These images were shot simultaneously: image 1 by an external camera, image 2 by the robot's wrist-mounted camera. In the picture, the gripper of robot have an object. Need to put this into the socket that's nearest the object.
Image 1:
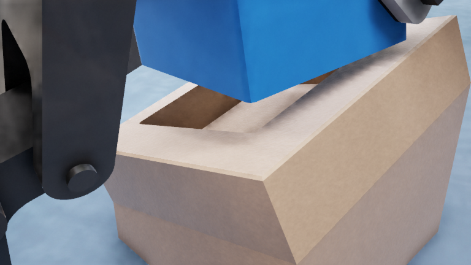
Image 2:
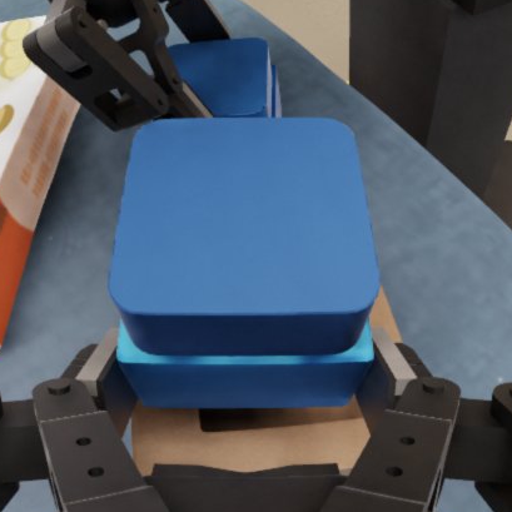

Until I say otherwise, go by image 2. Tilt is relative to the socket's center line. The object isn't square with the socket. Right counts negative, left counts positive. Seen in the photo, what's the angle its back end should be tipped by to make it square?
-6.1°
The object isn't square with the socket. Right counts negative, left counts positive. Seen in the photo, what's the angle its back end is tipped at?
6.1°
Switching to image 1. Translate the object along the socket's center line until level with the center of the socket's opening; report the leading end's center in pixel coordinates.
x=279, y=85
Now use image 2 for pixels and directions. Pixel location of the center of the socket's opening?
x=285, y=339
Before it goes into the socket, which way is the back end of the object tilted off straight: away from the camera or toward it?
The back end is tilted 11.4° toward the camera.
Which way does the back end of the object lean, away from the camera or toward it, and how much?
Toward the camera, 11.4 degrees.
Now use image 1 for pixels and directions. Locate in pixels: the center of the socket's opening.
x=252, y=82
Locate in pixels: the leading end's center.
x=267, y=52
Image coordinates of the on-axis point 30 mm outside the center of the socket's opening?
x=222, y=4
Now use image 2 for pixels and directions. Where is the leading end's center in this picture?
x=245, y=315
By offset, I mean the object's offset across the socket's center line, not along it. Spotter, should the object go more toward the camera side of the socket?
No
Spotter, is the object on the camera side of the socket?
Yes
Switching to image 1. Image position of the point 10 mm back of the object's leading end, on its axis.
x=264, y=22
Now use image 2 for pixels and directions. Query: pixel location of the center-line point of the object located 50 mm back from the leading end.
x=243, y=224
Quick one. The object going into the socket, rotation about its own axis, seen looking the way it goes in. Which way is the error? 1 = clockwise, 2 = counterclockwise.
1
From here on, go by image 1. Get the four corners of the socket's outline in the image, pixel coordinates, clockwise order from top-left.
x=137, y=123, x=251, y=50, x=377, y=38, x=253, y=133
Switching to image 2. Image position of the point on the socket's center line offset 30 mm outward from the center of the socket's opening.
x=305, y=285
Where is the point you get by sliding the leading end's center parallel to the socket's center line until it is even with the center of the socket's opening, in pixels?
x=240, y=335
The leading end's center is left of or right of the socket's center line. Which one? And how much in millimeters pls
left, 15 mm
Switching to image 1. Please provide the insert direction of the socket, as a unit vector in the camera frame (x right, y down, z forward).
[0.35, 0.86, 0.36]
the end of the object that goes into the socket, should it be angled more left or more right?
right
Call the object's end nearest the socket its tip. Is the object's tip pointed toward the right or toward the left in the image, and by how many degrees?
Toward the left, 12.6°
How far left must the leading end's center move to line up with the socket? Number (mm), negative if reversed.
9
